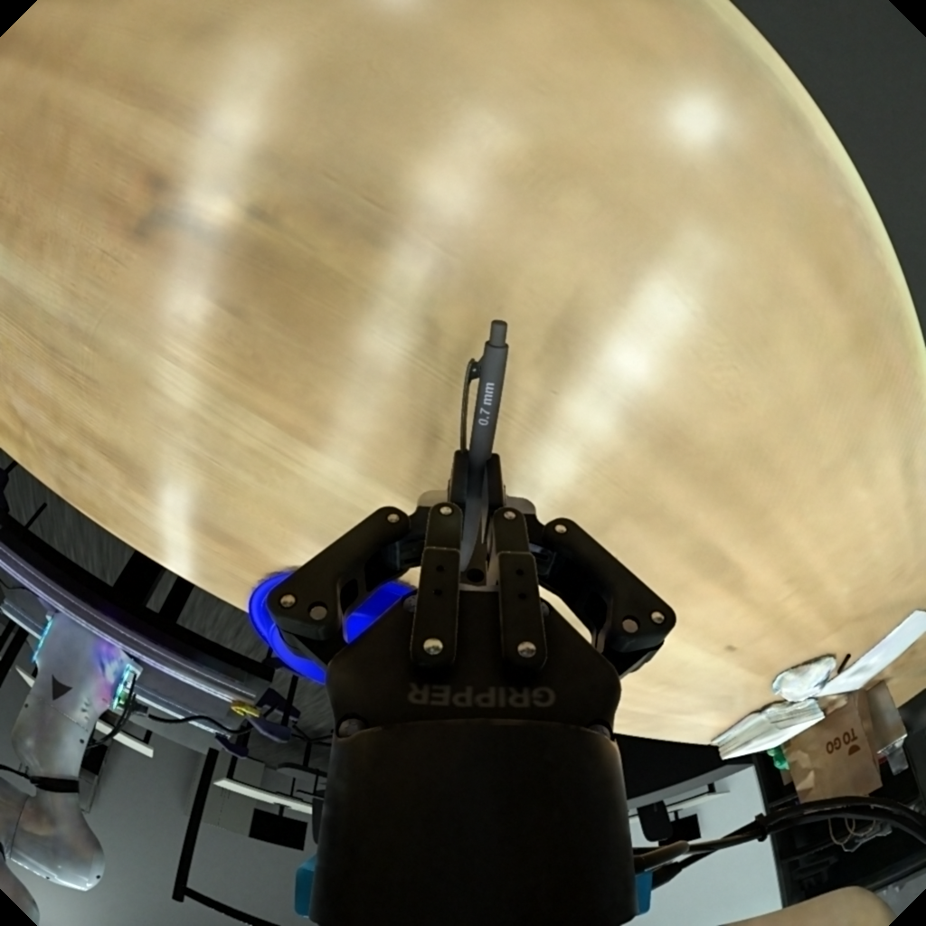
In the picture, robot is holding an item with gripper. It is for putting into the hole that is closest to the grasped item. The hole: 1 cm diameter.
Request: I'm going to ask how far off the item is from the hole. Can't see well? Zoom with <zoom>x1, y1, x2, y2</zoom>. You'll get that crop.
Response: <zoom>400, 530, 500, 630</zoom>
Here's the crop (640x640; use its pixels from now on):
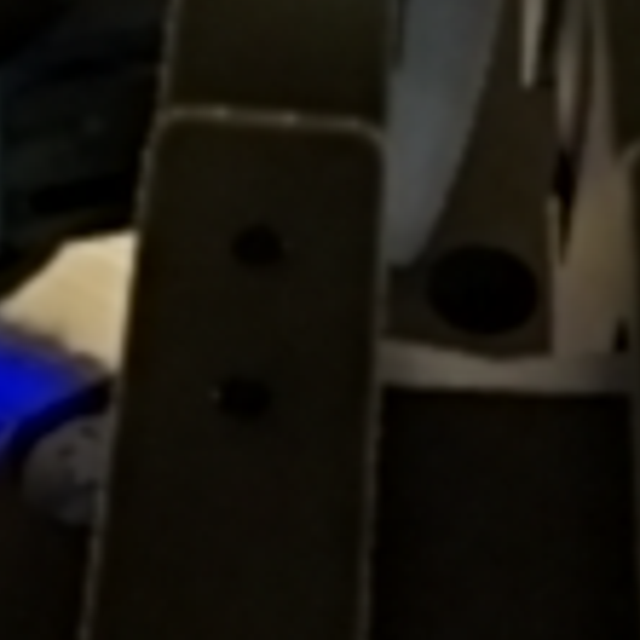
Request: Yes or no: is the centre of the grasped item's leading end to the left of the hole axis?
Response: yes
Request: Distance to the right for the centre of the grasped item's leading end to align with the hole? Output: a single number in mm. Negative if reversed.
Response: 7.9
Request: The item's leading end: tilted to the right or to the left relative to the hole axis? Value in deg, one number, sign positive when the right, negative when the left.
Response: 0
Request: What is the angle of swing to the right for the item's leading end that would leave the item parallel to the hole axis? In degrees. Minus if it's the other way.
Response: 0
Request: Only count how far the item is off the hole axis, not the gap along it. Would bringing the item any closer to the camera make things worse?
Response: No
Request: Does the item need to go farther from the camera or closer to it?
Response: Closer to the camera, by 2.9 mm.
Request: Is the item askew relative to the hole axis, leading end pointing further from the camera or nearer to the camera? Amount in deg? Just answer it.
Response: 0°
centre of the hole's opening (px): (482, 289)
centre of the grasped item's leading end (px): (396, 247)
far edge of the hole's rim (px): (488, 245)
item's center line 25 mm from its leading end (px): (424, 48)
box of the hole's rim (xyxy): [424, 245, 539, 334]
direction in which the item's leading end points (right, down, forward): [-0.09, 0.81, 0.58]
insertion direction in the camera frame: [-0.09, 0.80, 0.59]
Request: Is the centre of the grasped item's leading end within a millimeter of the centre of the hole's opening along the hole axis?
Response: yes
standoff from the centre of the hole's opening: 0.3 mm
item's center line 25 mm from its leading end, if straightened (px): (423, 50)
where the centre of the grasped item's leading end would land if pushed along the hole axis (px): (395, 249)
